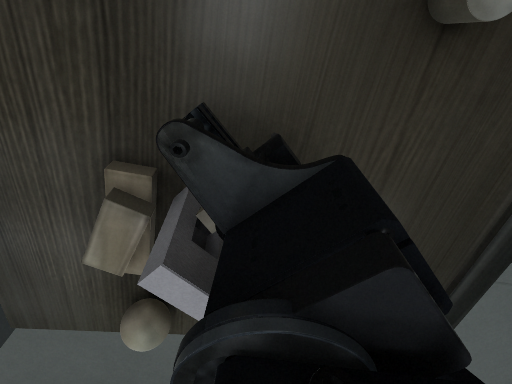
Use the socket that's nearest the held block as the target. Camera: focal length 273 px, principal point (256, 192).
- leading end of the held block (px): (210, 213)
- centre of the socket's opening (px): (208, 231)
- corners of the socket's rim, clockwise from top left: (199, 206), (221, 224), (217, 259), (191, 240)
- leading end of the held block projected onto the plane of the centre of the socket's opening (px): (200, 222)
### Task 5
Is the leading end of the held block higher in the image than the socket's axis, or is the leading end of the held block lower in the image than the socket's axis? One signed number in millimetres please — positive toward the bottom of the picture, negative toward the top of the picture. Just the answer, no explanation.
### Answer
-7.9
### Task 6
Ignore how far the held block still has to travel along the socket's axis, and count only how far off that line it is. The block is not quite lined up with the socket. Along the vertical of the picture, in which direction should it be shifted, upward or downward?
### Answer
Downward
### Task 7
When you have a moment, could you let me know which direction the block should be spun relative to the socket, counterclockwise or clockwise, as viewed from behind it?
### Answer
Counterclockwise
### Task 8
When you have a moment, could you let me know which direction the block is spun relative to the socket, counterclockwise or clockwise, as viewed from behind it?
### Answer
Clockwise
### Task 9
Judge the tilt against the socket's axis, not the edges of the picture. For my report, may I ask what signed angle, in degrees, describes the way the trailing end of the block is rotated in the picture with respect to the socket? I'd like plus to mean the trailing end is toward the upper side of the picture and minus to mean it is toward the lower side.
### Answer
-4°
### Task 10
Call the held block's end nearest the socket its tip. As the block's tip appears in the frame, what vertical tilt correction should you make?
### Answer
Tip tilted down
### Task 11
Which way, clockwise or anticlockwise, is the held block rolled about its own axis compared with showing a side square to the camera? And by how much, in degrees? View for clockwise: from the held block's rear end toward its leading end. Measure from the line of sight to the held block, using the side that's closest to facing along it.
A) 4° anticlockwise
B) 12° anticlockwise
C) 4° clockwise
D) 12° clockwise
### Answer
B
